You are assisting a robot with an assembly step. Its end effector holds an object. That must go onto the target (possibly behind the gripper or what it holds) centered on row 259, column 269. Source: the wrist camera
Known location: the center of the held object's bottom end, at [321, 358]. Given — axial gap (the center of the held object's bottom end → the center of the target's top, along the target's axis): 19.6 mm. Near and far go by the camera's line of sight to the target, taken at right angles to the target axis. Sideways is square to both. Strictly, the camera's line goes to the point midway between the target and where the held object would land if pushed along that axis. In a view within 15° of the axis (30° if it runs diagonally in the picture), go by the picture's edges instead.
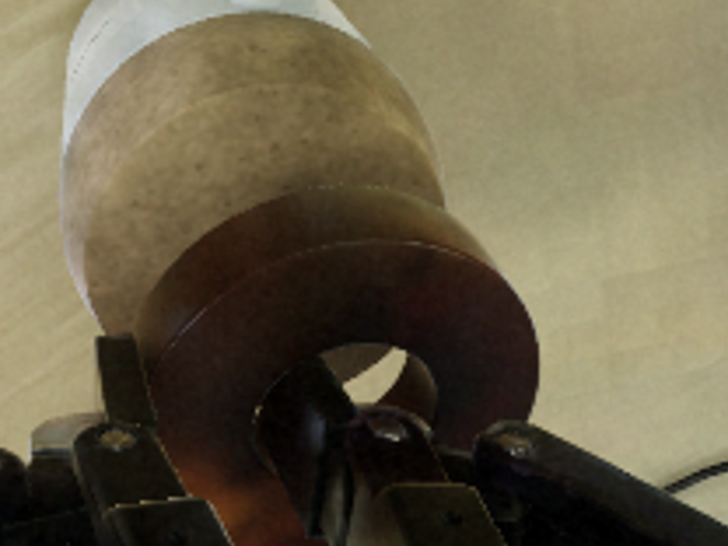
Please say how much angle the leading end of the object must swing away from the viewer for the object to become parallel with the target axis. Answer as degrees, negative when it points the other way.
3.2
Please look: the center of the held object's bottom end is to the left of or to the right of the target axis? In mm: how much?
right, 4 mm
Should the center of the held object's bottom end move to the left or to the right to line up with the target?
left
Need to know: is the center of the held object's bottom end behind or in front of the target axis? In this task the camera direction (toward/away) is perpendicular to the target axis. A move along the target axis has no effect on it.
behind
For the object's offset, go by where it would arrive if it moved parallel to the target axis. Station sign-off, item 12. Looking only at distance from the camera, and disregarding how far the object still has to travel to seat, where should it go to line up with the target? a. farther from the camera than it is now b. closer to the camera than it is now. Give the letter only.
b
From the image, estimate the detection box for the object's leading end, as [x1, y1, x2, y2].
[125, 182, 503, 496]
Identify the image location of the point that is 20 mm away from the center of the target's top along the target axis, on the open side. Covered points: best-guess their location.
[286, 313]
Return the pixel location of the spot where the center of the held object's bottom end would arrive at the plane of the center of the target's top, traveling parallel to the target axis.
[303, 304]
